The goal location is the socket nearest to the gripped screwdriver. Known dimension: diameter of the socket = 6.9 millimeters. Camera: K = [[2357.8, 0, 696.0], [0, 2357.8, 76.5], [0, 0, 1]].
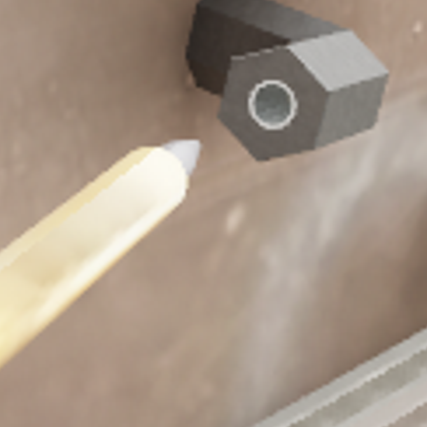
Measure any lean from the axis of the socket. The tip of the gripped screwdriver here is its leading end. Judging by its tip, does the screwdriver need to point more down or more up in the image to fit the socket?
down
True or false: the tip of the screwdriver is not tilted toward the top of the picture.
False
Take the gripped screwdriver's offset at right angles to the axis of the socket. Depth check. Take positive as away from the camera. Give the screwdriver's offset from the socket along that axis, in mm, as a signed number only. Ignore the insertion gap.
-1
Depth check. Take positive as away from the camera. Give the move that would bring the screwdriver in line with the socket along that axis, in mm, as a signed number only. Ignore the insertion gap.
+1
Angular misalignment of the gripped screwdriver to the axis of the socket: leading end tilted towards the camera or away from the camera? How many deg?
away, 9.0 deg
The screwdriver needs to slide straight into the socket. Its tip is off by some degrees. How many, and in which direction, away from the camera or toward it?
9.0 degrees, away from the camera.
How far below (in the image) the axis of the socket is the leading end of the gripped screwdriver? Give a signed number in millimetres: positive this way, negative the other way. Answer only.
3
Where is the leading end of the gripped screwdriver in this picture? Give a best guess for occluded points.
(193, 146)
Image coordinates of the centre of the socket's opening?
(272, 104)
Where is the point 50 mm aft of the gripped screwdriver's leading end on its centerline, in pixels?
(107, 218)
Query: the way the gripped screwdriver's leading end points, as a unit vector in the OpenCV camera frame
[0.01, -0.16, 0.99]
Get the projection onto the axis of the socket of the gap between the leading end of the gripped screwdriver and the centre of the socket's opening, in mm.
37 mm
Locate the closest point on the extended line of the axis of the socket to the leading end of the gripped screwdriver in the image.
(180, 132)
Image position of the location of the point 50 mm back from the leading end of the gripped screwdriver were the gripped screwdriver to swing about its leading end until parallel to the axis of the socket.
(37, 197)
